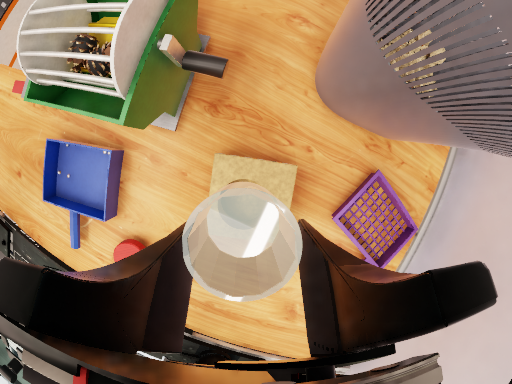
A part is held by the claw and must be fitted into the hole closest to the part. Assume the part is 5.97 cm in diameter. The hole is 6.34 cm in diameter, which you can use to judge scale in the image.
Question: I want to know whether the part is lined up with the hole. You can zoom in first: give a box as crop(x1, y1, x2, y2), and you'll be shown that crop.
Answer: crop(150, 140, 330, 320)
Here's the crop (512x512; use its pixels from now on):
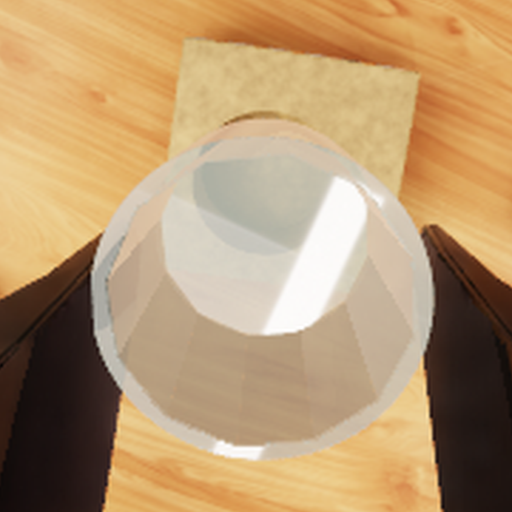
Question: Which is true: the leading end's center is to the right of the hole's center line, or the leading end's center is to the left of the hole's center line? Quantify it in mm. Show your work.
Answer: Leading end at (265, 230), hole at (265, 184)
Gap along the axis ≈ 107.9 mm
Pushed straight in, it lands at (264, 158)
Its miss has a component of 1.1 px to the left
Scale that way ≈ 2.35 px/mm
Offset = 1.1 / 2.35 = 0.5 mm
=> 0.5 mm left
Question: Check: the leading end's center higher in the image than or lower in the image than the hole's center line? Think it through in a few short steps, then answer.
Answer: Leading end at (265, 230), hole at (265, 184)
Gap along the axis ≈ 107.9 mm
Pushed straight in, it lands at (264, 158)
Its miss has a component of 26.4 px toward the top of the picture
Scale that way ≈ 2.3 px/mm
Offset = 26.4 / 2.3 = 11.5 mm
=> Higher
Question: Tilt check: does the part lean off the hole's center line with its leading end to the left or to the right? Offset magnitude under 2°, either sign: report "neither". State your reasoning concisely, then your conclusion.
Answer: Leading end at (265, 230)
50 mm back along its center line: (262, 284)
If it were straight, that would be at (265, 303)
The difference has a component of 3.0 px to the left
At about 5.16 px/mm, that's 3.0 / 5.16 = 0.6 mm
Its tail end leans asin(0.6 / 50) = 1° that way, so its leading end points to the right
=> neither
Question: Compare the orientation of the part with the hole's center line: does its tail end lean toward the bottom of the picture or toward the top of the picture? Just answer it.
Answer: Up
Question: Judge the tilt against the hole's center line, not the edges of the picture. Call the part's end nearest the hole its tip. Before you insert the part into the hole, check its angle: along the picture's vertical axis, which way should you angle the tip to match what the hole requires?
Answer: Up
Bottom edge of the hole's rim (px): (266, 255)
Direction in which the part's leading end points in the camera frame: [-0.04, -0.09, 1.00]
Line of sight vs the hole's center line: 13°
